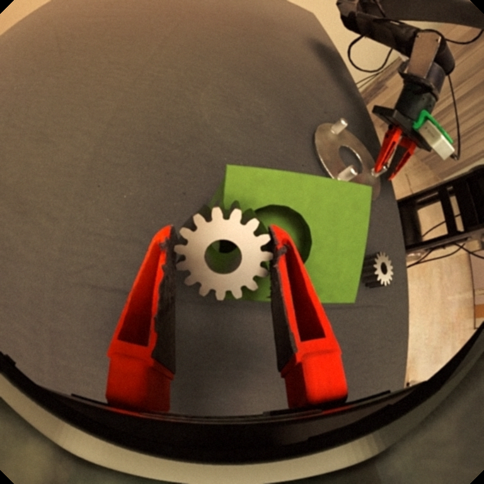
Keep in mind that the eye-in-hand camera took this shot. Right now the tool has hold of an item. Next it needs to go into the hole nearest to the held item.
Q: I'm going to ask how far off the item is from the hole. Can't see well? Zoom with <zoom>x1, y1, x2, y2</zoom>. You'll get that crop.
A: <zoom>140, 120, 400, 380</zoom>
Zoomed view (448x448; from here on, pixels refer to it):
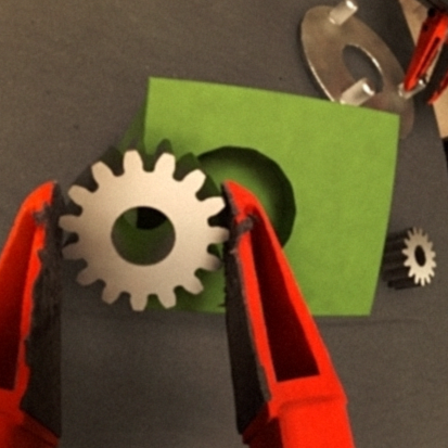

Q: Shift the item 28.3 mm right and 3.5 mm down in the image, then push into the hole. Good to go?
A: Not yet. Swing the item's back end 9° up in the image, pivoting on its leading end. Then make that move, and guide it straight in.
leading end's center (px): (146, 206)
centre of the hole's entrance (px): (233, 212)
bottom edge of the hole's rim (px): (231, 276)
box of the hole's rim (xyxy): [167, 145, 295, 275]
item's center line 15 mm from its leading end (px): (144, 222)
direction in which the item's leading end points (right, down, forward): [-0.04, -0.30, 0.95]

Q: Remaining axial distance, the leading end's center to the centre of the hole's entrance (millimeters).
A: Unclear when looking along the axis: probably 4 to 18 mm. A look from the side would settle it.
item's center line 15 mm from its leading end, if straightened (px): (144, 214)
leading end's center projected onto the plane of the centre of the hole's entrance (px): (147, 202)
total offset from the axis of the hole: 28.6 mm
